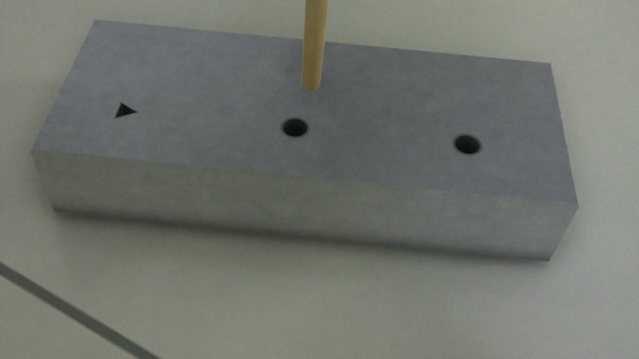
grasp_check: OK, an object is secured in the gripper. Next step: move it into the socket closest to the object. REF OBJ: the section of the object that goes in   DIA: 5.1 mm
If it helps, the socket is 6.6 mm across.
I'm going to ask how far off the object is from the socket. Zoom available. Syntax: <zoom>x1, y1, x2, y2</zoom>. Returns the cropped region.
<zoom>220, 0, 420, 200</zoom>
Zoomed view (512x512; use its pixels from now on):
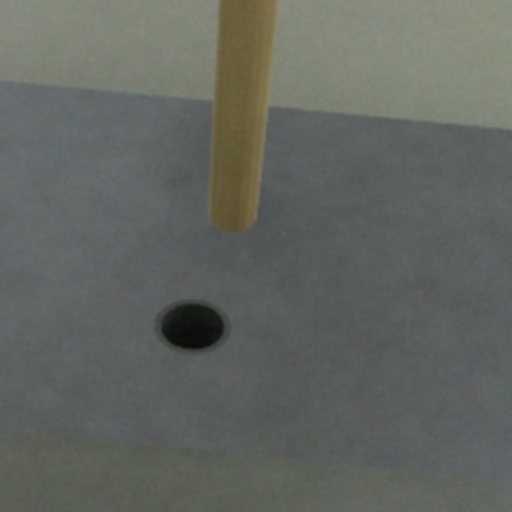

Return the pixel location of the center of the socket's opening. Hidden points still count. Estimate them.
(192, 326)

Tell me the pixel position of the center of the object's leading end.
(232, 216)

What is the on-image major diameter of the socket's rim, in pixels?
63 px

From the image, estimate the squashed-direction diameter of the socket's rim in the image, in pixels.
45 px

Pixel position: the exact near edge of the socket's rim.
(191, 349)

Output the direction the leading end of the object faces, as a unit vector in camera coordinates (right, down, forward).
[-0.06, 0.47, 0.88]

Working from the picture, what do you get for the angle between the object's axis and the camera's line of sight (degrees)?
36 degrees

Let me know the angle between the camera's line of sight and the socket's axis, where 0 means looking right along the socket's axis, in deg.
44 degrees

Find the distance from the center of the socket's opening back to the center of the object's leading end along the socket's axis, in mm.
9.6 mm

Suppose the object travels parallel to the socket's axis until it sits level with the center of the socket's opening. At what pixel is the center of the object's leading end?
(228, 284)

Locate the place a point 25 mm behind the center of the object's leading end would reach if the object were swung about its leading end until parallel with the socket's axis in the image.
(243, 11)

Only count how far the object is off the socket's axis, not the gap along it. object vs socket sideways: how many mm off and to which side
3.6 mm, right

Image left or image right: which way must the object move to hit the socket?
Image left

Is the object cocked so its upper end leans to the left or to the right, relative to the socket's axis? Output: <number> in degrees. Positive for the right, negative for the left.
+1

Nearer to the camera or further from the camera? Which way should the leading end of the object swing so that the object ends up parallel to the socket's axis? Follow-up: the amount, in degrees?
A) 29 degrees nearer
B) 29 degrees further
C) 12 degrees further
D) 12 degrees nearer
D

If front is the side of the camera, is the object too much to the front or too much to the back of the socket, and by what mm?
Too much to the back, 6.5 mm.

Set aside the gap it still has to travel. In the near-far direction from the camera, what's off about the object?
It's too far from the camera.
